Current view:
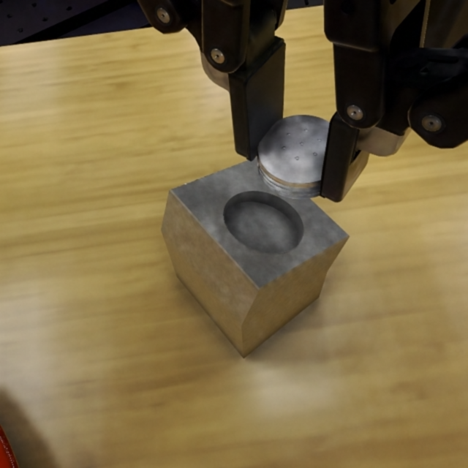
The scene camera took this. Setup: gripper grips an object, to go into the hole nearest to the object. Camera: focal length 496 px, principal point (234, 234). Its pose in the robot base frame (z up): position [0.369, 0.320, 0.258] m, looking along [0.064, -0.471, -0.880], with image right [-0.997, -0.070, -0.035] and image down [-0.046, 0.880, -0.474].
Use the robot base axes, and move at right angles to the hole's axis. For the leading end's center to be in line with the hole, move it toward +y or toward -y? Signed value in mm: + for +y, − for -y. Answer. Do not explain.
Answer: 3

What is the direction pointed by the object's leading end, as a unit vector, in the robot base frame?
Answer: [-0.06, 0.01, -1.00]

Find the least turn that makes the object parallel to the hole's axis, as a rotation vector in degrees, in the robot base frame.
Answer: [13, -18, -1]

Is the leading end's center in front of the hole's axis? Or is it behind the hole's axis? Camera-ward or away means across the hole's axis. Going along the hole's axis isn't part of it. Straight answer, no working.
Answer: Behind

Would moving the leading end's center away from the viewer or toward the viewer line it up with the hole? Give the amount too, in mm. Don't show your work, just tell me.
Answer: 4 mm toward

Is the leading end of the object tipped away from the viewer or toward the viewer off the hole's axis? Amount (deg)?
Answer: 19° away

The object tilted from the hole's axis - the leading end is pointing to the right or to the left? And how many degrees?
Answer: 14° right

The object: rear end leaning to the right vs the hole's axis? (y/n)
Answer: No

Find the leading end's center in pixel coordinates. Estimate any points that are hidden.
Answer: (300, 163)

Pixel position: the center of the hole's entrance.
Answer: (264, 220)

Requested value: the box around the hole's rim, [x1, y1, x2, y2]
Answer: [223, 191, 303, 253]

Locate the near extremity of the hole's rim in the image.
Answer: (251, 248)

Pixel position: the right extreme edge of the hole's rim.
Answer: (302, 237)

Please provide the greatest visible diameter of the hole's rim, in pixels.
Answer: 84

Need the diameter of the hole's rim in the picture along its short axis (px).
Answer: 58

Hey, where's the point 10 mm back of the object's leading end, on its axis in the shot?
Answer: (301, 144)

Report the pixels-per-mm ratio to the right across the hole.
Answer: 2.6

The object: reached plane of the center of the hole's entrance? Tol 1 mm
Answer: No

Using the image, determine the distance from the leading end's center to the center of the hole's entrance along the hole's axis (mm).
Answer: 29

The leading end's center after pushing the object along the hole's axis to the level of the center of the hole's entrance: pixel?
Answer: (275, 217)
